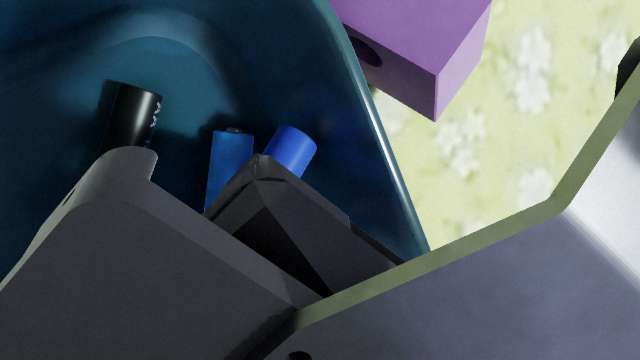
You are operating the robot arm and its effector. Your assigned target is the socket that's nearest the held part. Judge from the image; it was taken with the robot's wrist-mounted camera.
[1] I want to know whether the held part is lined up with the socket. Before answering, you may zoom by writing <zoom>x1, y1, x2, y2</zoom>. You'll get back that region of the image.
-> <zoom>230, 10, 400, 180</zoom>
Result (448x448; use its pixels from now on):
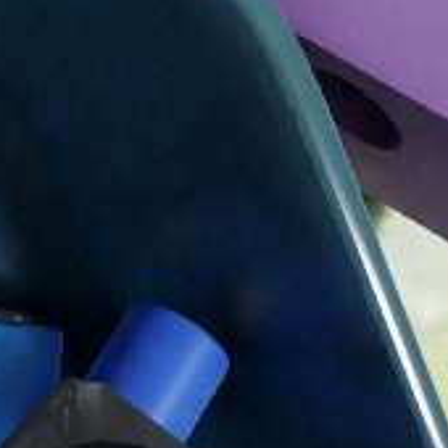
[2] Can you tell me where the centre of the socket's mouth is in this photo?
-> (350, 109)
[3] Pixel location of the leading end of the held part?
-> (186, 326)
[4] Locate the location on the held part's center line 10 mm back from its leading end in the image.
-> (144, 394)
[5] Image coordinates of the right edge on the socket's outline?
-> (399, 147)
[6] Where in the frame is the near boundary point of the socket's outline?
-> (363, 92)
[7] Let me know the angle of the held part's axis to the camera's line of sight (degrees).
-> 70°
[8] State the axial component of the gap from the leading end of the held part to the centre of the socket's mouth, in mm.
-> 33.0 mm
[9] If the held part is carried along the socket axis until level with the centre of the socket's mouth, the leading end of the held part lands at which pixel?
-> (345, 113)
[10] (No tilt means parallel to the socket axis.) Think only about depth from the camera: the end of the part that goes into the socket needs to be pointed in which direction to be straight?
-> Toward the camera
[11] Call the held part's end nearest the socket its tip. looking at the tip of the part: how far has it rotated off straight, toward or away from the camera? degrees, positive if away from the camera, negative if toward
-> +11°
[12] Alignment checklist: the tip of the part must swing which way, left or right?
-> right
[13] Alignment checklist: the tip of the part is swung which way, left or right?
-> left
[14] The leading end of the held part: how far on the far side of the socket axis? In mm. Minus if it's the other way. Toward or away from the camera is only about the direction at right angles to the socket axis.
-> 2.1
